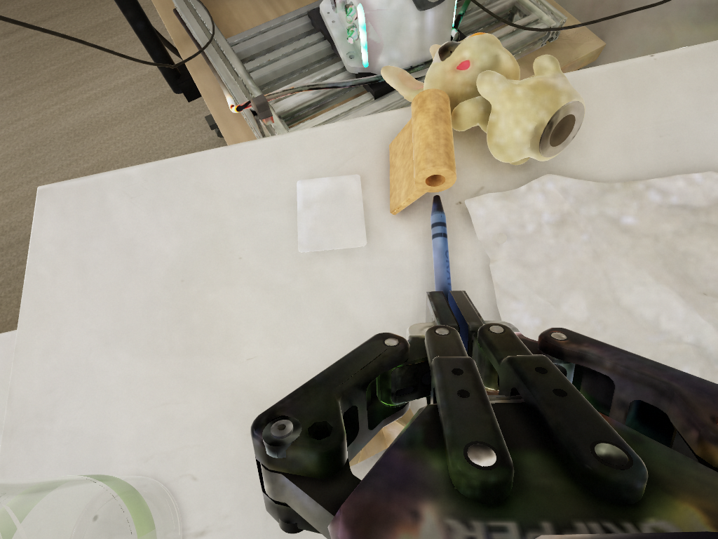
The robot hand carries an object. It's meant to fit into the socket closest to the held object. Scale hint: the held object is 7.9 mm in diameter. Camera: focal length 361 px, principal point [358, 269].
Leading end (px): [436, 196]
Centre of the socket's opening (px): [435, 180]
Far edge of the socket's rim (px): [435, 186]
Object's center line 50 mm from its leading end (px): [443, 286]
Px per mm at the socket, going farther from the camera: 1.2
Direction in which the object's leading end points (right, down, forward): [0.01, -0.94, 0.33]
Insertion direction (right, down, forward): [0.02, -0.93, 0.38]
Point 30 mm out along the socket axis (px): [438, 232]
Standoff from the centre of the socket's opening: 4.0 mm
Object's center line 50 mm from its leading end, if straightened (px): [442, 284]
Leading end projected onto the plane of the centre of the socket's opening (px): [436, 189]
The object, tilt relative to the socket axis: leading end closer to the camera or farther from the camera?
Closer
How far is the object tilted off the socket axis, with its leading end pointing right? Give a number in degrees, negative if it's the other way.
0
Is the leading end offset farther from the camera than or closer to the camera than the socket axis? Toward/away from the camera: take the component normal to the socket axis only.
Farther
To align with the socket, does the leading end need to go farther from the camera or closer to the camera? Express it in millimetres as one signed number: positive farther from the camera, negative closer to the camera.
-8.4
